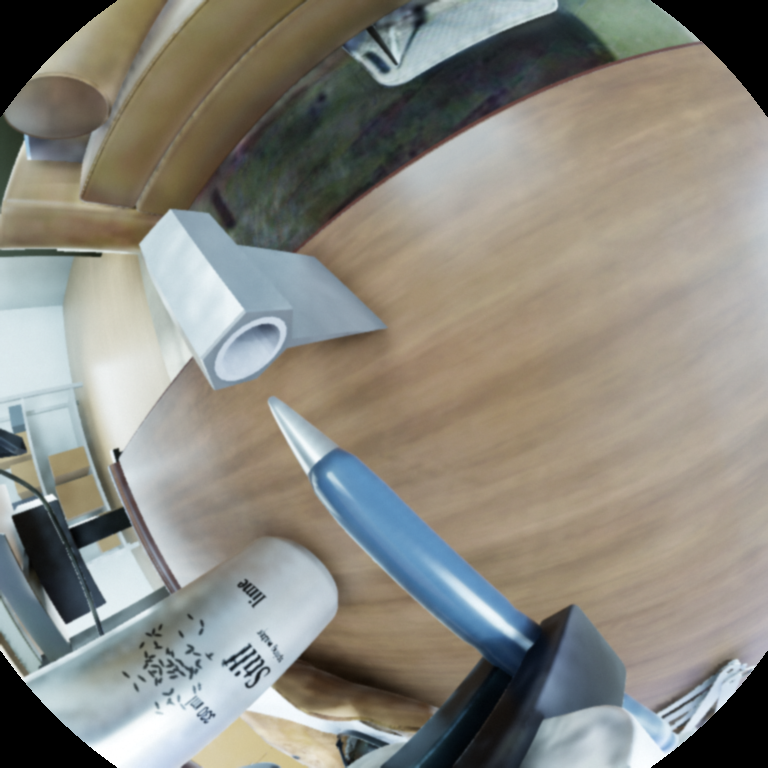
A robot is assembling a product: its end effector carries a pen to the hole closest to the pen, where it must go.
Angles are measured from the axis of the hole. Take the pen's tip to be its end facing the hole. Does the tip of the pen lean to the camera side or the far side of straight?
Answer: It leans to the far side, by 4°.
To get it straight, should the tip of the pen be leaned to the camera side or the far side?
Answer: Lean it 4° to the camera side.
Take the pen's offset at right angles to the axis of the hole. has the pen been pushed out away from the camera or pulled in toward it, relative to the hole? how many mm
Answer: pushed out away from the camera, 1 mm
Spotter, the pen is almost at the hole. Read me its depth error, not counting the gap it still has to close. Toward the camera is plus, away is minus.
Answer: -1 mm
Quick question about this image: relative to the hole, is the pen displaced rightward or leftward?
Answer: It's displaced leftward.
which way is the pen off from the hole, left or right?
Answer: left
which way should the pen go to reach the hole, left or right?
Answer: right
